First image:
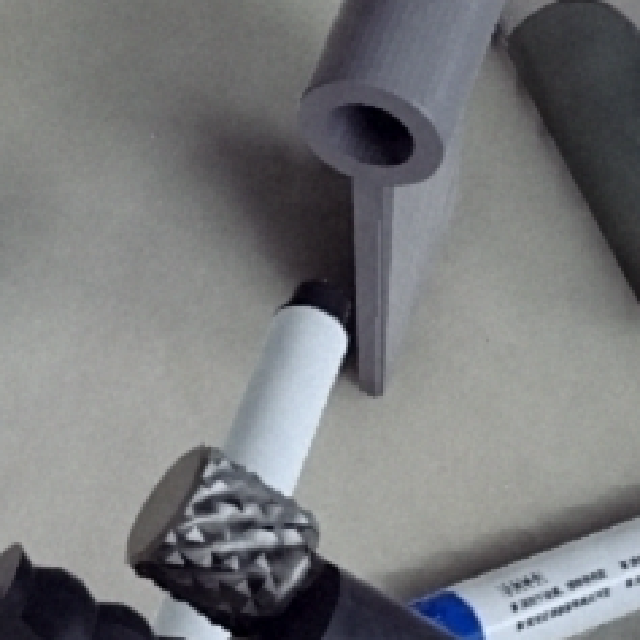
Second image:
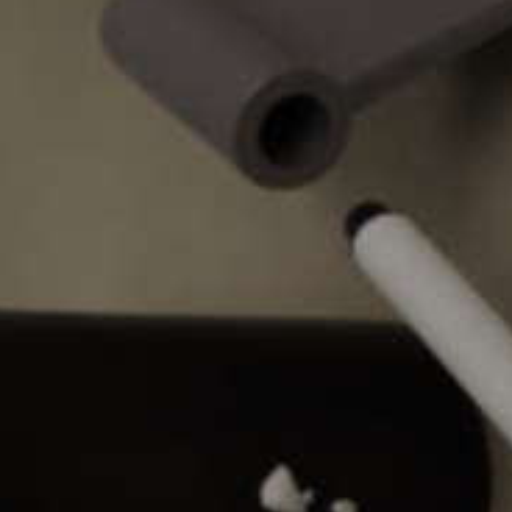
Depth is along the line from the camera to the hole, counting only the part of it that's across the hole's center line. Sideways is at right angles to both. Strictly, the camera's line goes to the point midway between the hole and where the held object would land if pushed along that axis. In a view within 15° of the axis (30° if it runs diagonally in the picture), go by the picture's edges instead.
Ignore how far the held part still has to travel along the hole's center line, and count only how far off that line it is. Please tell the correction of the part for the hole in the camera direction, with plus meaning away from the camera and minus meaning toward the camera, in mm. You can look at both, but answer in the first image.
+7 mm

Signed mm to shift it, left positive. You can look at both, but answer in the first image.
2 mm

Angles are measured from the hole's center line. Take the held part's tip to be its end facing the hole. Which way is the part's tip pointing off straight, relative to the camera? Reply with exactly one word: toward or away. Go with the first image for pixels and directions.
away

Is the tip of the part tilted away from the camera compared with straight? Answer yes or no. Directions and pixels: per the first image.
yes
